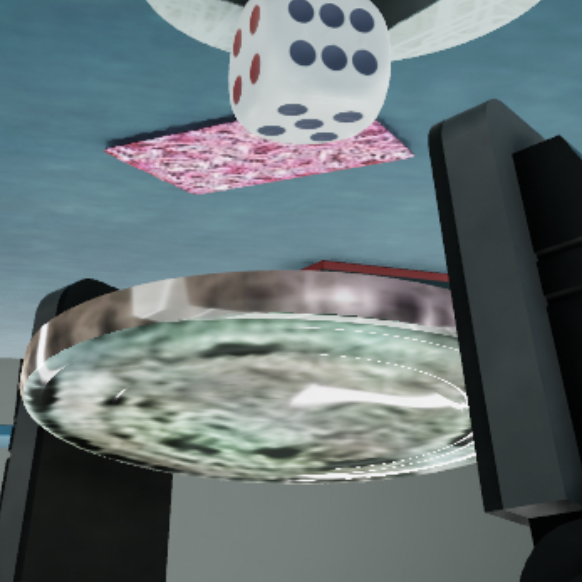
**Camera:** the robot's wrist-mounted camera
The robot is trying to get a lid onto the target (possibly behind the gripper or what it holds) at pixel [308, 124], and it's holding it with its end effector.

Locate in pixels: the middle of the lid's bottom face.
(287, 384)

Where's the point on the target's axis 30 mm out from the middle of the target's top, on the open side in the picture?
(316, 365)

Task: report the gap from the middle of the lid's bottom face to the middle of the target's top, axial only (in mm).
32.1

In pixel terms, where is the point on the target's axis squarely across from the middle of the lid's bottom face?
(317, 384)

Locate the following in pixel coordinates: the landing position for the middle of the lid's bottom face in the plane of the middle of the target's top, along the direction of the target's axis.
(281, 123)

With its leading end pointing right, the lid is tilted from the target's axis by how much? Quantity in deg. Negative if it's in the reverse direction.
1

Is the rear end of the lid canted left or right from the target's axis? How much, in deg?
1° left

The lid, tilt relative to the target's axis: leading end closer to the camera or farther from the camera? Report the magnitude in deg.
14° farther

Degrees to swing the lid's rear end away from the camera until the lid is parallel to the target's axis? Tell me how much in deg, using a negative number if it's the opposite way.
14

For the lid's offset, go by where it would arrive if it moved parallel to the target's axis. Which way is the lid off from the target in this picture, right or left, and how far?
Left, 3.5 mm

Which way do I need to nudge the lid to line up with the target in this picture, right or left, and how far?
Right, 3.5 mm
